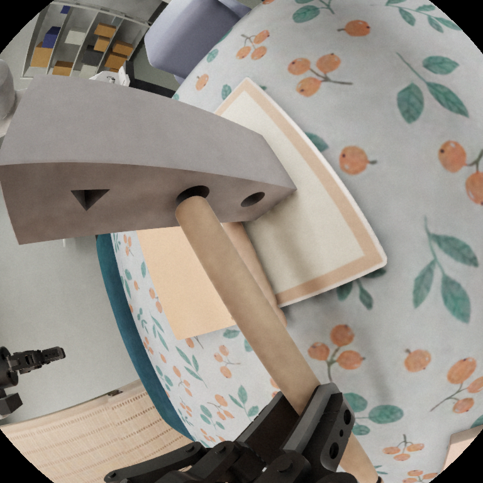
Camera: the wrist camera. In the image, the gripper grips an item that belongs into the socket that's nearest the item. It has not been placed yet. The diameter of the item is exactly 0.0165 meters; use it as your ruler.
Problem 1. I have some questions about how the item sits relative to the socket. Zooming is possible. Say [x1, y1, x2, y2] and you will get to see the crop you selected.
[100, 140, 300, 340]
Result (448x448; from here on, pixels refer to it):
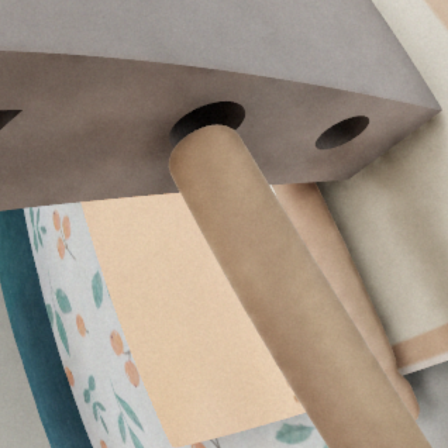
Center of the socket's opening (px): (207, 126)
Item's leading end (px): (196, 139)
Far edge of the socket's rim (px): (213, 143)
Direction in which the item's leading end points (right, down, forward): [-0.52, -0.83, 0.21]
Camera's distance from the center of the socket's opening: 10.3 cm
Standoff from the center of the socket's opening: 1.7 mm
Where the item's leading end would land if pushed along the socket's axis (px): (194, 133)
